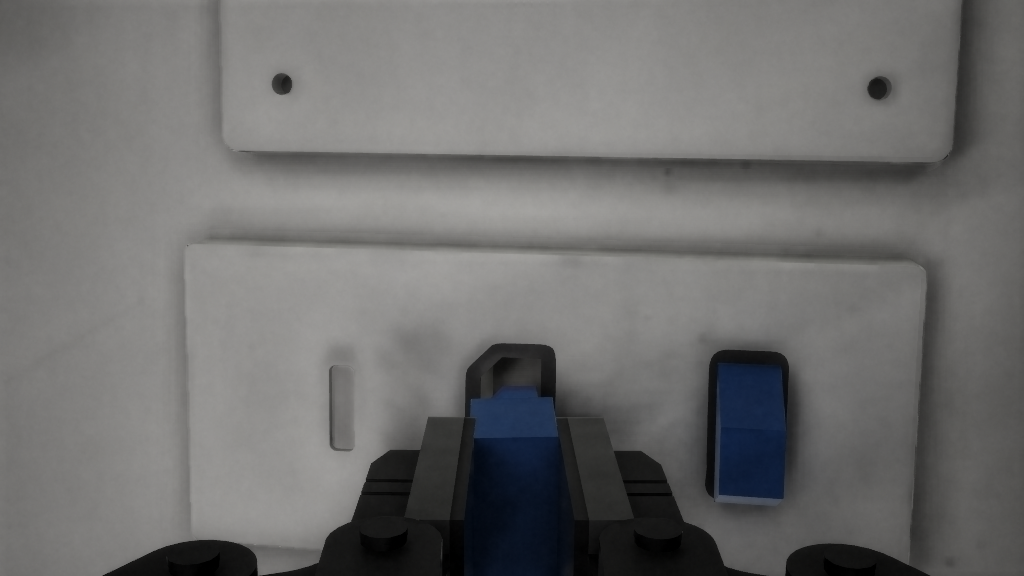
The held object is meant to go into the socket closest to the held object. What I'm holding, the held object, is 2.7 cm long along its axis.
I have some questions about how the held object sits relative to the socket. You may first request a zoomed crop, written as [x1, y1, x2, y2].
[340, 316, 600, 576]
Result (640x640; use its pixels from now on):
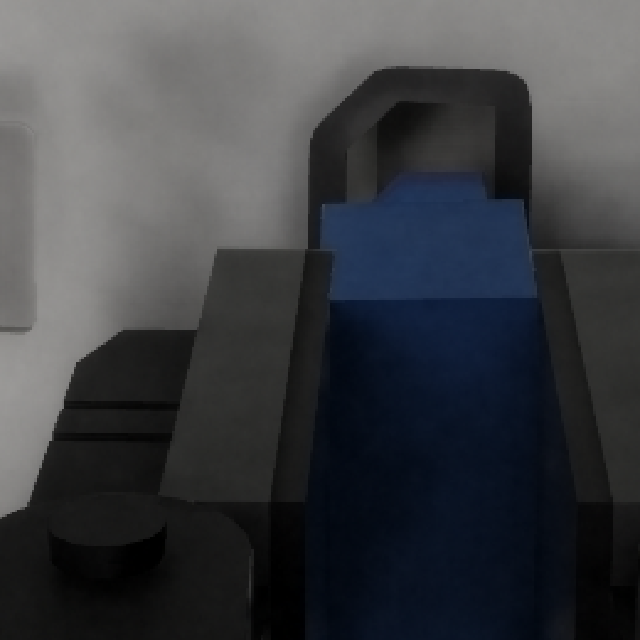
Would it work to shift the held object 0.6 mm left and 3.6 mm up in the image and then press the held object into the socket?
Not yet. Tilt the held object's back end 10.2° left and 4.7° up in the image, pivoting on its leading end. Then make that move, and slide it straight in.
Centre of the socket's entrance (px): (418, 243)
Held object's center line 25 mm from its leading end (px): (429, 463)
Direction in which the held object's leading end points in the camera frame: [-0.01, -0.22, 0.98]
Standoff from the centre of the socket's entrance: 1.5 mm
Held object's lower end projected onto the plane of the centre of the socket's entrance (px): (427, 299)
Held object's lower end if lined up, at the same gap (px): (414, 249)
